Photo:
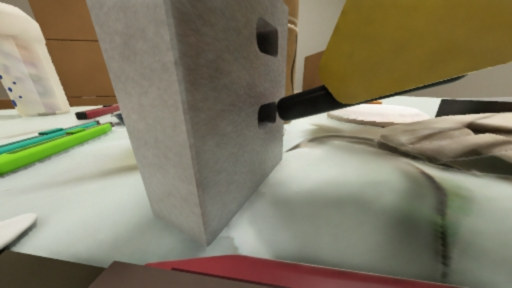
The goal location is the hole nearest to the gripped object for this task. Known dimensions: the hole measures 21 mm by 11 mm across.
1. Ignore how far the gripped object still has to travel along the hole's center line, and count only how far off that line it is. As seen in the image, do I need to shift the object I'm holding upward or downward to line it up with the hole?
downward
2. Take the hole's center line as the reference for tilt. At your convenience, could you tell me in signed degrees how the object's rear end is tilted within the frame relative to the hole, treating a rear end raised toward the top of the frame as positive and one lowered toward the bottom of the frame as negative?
+18°
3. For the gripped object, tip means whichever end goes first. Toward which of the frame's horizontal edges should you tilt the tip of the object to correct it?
Toward the top edge
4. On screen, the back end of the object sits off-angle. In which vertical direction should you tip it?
Down
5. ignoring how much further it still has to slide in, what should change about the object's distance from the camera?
make it closer
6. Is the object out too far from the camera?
Yes
